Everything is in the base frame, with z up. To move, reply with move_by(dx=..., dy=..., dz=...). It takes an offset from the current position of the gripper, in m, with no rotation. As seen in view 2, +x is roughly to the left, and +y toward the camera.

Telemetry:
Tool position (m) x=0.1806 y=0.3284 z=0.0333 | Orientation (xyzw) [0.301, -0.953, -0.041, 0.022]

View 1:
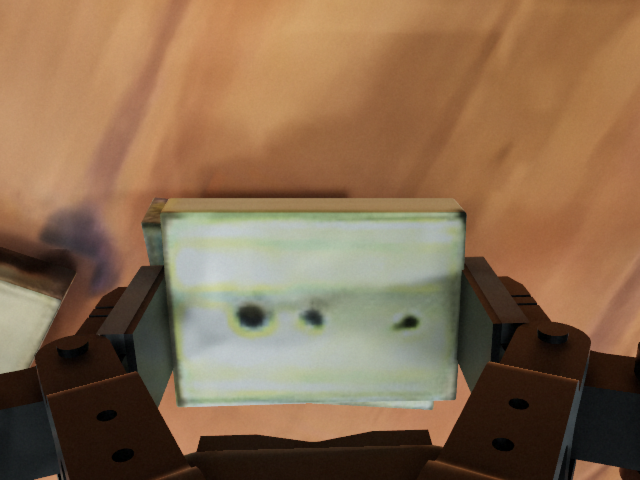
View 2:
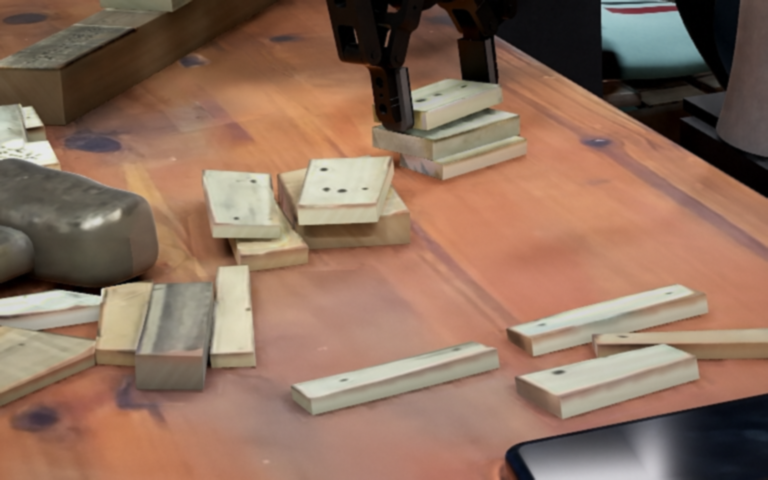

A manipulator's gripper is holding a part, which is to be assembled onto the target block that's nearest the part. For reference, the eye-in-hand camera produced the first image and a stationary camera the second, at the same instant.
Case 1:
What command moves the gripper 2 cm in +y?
move_by(dx=0.0000, dy=0.0200, dz=0.0000)
